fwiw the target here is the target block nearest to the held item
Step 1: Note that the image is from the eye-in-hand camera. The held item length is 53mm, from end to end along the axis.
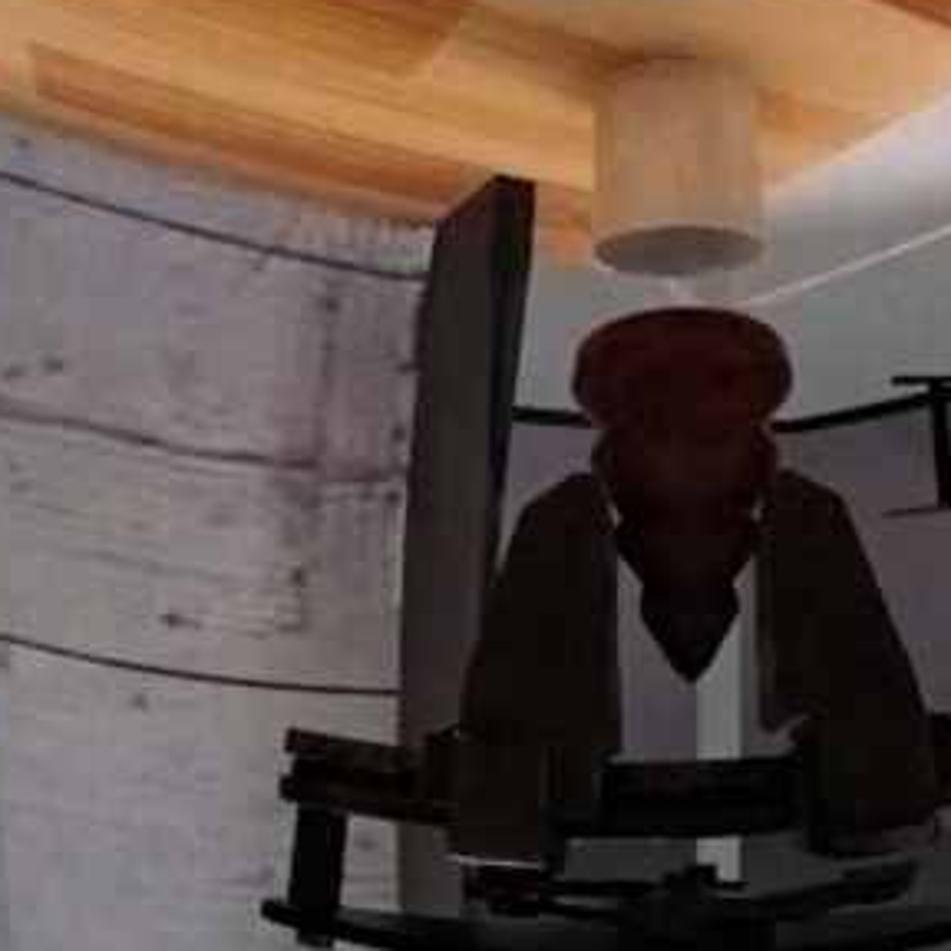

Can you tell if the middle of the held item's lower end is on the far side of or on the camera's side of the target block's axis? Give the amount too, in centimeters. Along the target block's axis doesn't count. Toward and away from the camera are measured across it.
0.2 cm to the camera's side
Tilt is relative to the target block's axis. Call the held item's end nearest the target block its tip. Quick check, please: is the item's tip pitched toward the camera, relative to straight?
No
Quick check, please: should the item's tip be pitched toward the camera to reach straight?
Yes
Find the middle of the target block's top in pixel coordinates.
(679, 255)
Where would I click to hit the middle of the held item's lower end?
(680, 341)
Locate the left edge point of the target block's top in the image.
(591, 257)
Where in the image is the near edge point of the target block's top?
(678, 227)
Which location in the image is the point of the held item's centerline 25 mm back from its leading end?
(685, 496)
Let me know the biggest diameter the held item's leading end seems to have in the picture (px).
195
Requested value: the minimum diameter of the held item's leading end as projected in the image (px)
78
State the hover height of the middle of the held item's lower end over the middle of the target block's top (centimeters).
1.5
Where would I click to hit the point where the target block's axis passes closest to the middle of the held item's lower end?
(681, 344)
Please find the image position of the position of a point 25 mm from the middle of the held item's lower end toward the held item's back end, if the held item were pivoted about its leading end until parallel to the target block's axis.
(683, 500)
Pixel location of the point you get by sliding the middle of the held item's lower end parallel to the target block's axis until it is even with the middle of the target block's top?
(678, 251)
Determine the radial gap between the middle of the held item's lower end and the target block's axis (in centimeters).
0.2
